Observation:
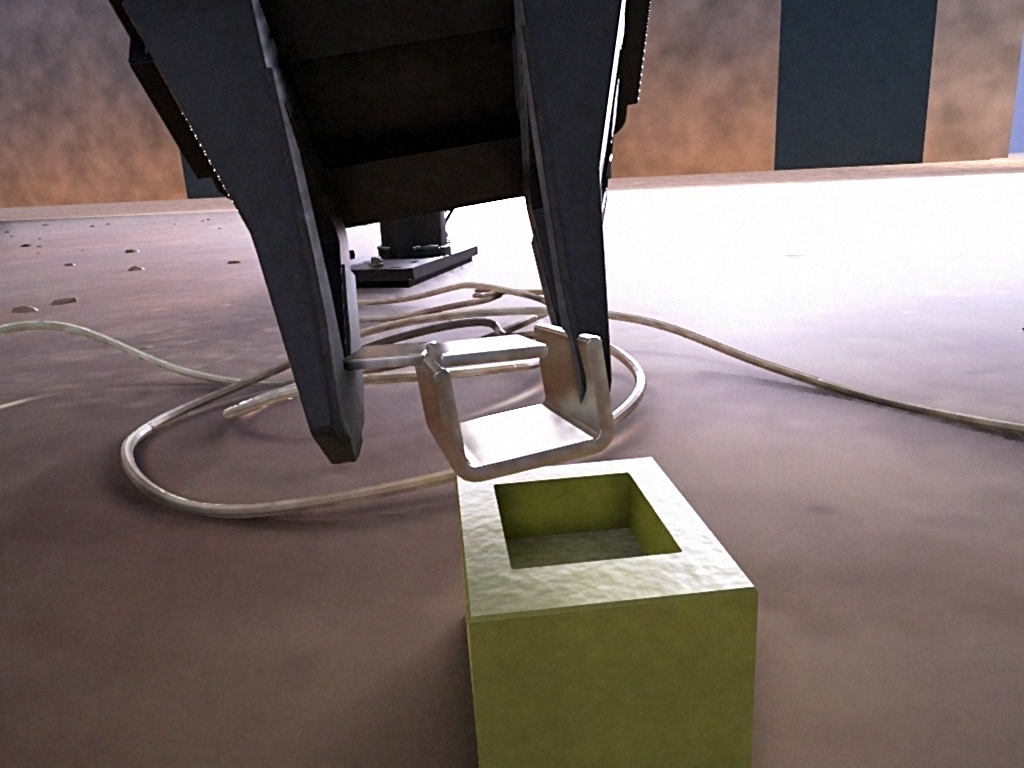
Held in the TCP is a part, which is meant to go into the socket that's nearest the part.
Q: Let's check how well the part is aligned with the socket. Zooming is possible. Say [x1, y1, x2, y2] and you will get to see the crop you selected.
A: [240, 170, 810, 740]
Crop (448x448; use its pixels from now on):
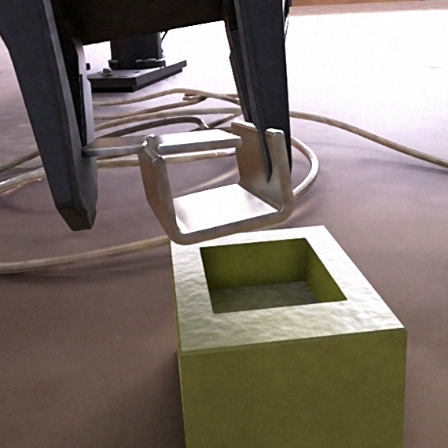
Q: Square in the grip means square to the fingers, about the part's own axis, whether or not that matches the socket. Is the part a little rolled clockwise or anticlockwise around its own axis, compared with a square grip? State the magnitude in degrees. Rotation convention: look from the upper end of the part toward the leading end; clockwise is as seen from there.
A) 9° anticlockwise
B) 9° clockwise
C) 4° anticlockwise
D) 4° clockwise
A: A
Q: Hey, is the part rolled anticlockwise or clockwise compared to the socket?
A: Anticlockwise
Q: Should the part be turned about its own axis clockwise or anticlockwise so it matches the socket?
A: Clockwise
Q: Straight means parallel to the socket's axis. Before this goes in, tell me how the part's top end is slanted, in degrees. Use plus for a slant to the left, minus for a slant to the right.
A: +7°
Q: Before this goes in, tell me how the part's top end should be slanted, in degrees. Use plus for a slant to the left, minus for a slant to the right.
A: -7°
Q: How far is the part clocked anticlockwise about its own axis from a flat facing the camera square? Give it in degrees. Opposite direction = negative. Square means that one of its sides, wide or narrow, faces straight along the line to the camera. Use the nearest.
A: 11
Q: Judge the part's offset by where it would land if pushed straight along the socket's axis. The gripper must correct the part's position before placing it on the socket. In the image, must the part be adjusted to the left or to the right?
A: To the right
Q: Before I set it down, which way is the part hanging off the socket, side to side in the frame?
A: Left
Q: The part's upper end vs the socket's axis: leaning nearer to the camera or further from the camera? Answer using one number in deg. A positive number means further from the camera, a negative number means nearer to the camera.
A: 5
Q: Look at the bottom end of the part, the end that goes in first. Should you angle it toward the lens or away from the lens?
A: away
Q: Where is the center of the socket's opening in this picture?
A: (265, 270)
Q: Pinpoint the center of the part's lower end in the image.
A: (216, 216)
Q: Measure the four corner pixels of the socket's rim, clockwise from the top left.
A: (198, 247), (305, 237), (348, 300), (213, 314)
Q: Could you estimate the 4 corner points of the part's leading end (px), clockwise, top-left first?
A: (153, 213), (248, 191), (293, 220), (174, 249)
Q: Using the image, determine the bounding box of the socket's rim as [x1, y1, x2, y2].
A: [198, 237, 348, 314]
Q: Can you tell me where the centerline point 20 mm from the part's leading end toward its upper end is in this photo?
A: (199, 126)
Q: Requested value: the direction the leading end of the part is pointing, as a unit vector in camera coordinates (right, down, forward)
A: [0.18, 0.97, 0.18]
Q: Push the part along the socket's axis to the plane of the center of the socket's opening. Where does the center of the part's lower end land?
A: (219, 271)
